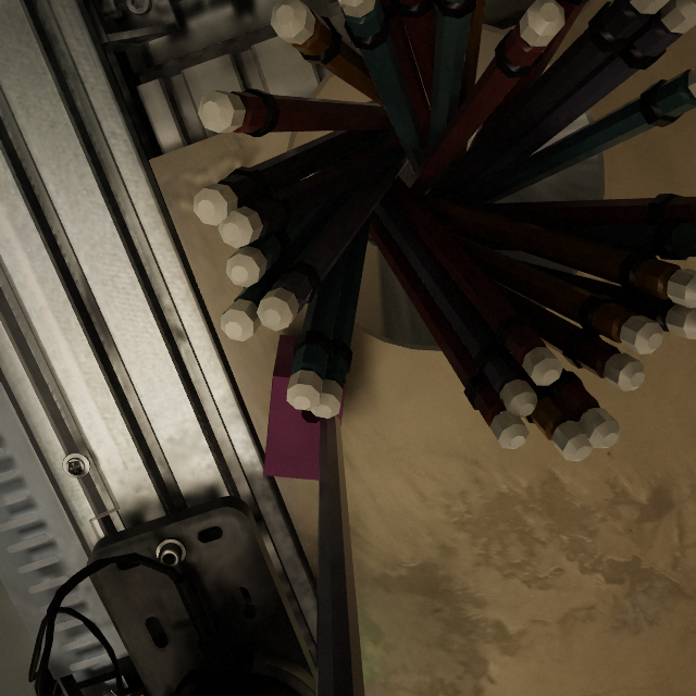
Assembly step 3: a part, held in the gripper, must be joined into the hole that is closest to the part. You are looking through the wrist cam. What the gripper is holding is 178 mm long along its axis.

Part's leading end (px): (329, 422)
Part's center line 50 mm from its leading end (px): (331, 472)
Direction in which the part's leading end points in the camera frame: [-0.03, -0.17, 0.98]
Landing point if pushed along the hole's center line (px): (328, 405)

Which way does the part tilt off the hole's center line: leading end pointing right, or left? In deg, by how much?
0°

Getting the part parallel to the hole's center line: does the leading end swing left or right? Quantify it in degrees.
0°

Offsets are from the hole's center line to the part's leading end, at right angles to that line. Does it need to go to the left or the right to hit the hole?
left

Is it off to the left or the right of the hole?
right

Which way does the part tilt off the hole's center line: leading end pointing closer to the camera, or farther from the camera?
Farther

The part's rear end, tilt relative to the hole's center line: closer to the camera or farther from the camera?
Closer

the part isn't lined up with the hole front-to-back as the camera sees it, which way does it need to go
back, away from the camera
